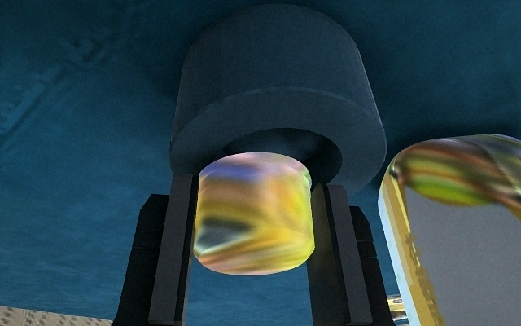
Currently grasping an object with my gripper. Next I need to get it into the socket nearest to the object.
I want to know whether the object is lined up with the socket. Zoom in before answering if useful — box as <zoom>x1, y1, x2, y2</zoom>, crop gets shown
<zoom>140, 56, 410, 326</zoom>
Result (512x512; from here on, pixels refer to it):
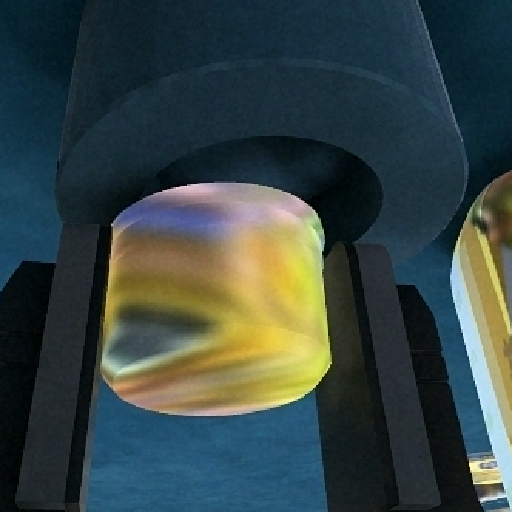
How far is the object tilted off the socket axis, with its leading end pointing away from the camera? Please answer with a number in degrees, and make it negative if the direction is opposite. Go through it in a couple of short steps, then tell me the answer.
If it were straight, the object would be seen about 58° from end-on
It's seen about 59° from end-on
Its rear end leans 59 - 58 = 1° away from the camera, so its leading end points toward the camera
Answer: -1
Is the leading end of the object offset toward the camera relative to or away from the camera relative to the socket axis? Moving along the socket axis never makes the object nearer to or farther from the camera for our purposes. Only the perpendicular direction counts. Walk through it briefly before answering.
Leading end at (215, 242), socket at (260, 214)
Gap along the axis ≈ 3.8 mm
Pushed straight in, it lands at (214, 223)
Its miss has a component of 6.7 px away from the camera
Scale that way ≈ 3.39 px/mm
Offset = 6.7 / 3.39 = 2.0 mm
Answer: away
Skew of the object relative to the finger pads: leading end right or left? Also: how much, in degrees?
left, 1 degree
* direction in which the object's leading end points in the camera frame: [-0.03, -0.82, 0.57]
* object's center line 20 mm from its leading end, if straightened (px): (217, 359)
